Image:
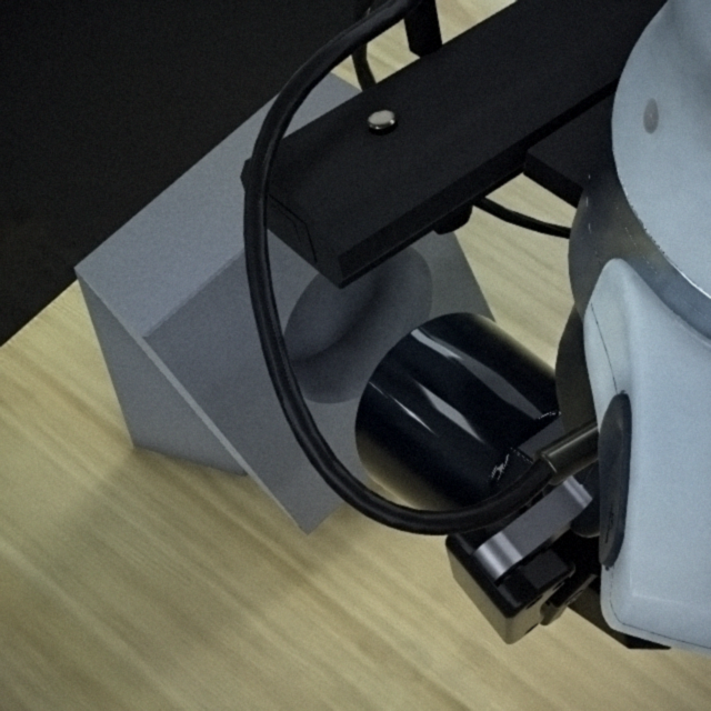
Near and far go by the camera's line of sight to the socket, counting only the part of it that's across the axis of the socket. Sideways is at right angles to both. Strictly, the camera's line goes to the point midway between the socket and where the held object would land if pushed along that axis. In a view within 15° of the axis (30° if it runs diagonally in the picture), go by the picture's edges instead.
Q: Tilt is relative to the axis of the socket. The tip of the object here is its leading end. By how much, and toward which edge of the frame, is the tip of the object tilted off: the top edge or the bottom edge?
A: 3° toward the bottom edge
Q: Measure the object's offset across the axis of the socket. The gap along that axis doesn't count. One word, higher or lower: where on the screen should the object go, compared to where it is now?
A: higher
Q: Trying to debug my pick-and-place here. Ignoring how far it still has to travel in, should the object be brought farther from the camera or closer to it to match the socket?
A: Farther
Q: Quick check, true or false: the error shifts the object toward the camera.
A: True
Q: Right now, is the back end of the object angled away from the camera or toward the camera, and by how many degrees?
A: Toward the camera, 7 degrees
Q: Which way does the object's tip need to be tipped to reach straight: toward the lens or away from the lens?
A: Toward the lens, by 7°.
